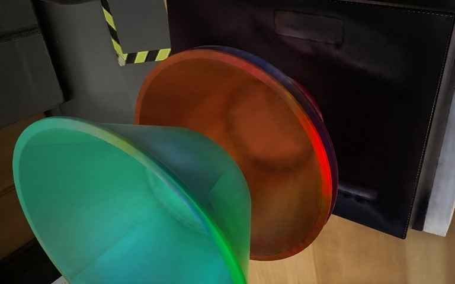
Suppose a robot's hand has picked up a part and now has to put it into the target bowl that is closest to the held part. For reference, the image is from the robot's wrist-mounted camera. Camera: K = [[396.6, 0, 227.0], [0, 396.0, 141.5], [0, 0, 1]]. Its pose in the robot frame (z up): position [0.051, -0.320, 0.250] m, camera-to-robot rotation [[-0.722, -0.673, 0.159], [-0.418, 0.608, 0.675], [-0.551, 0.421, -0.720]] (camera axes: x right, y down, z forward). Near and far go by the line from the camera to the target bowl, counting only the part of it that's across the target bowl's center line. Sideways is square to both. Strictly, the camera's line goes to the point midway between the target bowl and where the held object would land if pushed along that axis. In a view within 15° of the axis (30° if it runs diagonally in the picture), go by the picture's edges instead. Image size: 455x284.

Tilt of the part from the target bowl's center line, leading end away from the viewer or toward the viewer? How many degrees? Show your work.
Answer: If it were straight, the part would be seen about 51° from end-on
It's seen about 50° from end-on
Its back end leans 51 - 50 = 1° toward the viewer, so its leading end points away from the viewer
Answer: Away, 1 degree
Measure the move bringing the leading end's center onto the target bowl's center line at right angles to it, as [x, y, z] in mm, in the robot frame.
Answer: [-1.2, -5.3, 0.0]
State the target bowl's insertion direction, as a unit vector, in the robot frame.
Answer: [0.00, 0.00, -1.00]
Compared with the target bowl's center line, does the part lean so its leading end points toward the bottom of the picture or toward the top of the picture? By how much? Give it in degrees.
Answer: Up, 3 degrees
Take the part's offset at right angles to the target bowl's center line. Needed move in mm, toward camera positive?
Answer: 5.4 mm
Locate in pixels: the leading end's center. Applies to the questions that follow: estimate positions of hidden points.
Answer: x=196, y=182
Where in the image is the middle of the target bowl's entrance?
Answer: x=218, y=164
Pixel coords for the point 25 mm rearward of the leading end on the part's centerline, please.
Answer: x=165, y=211
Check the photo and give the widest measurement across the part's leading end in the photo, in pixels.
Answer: 125 px
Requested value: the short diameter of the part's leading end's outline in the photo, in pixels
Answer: 81 px
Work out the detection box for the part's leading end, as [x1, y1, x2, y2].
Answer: [147, 126, 252, 232]
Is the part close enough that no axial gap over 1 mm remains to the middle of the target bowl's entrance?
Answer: No
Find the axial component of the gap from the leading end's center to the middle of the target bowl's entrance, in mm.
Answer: 14.2 mm
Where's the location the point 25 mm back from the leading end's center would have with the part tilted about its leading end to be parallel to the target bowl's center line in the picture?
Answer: x=163, y=209
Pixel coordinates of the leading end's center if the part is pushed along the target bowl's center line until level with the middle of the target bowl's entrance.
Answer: x=212, y=169
